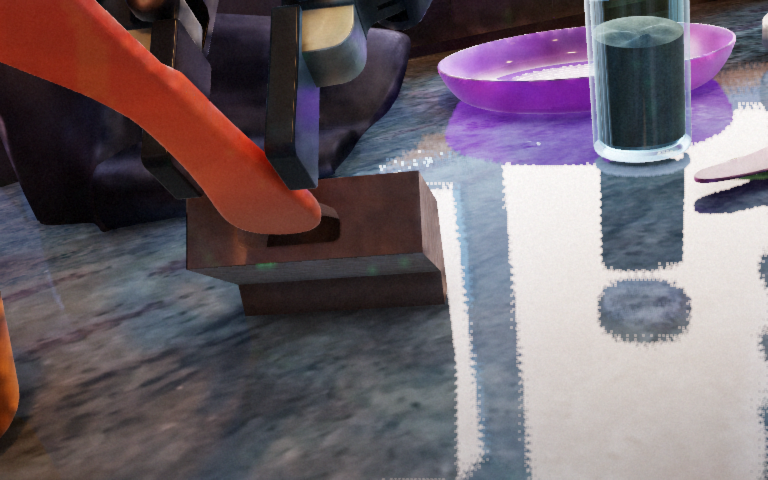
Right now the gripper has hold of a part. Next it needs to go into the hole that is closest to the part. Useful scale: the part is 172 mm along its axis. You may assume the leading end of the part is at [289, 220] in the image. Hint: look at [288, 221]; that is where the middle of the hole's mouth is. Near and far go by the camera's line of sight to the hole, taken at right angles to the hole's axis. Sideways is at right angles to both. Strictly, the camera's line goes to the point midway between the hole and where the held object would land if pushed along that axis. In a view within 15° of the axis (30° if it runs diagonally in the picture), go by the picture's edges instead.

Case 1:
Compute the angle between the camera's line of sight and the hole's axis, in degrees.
21.0
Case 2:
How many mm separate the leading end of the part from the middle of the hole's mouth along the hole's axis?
1.0 mm
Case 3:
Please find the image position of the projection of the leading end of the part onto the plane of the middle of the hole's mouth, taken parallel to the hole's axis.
[290, 221]
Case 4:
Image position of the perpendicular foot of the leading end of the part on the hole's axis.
[286, 221]
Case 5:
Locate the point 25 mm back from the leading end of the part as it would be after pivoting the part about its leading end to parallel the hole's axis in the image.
[258, 202]
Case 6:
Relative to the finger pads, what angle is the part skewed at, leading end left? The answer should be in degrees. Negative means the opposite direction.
-1.2
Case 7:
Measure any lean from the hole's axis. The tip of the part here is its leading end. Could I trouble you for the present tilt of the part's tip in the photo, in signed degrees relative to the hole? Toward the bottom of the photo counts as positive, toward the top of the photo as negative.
+4.3°
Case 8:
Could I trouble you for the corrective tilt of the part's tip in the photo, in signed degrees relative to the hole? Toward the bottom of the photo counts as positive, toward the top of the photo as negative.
-4.3°
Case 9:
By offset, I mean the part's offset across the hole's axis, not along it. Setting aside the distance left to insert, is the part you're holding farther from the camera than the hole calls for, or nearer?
Nearer
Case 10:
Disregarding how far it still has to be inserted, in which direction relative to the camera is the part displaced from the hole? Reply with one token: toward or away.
toward
